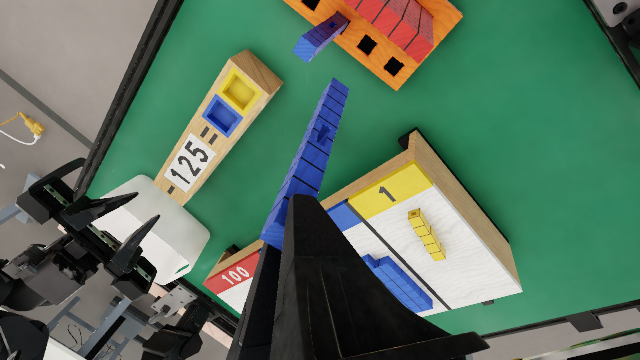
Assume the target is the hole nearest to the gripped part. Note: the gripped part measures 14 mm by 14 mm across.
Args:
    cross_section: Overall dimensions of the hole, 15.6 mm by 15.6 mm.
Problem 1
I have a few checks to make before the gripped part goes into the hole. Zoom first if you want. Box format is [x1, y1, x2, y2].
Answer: [290, 10, 410, 130]
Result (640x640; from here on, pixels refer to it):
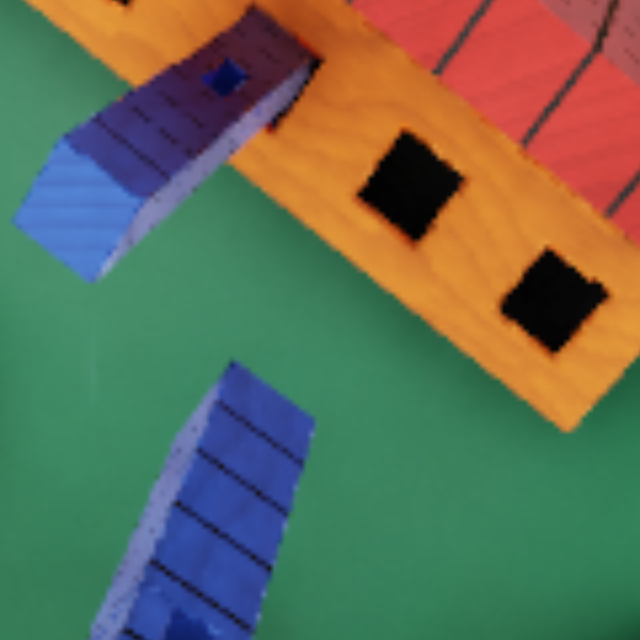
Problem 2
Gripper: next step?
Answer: Tilt the gripped part's tail end 4.3° left and 4.3° up in the image, pivoting on its leading end. Move the gripped part 2 mm right and 2 mm up in the image. Then slide it straight in.
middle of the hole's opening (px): (409, 187)
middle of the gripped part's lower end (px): (246, 428)
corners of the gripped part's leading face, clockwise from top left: (233, 358), (318, 420), (258, 495), (176, 436)
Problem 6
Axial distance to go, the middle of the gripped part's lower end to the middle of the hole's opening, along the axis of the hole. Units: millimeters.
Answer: Can't tell exactly when looking along the axis: about 116 to 153 mm. A side view would help.
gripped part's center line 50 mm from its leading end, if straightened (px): (145, 579)
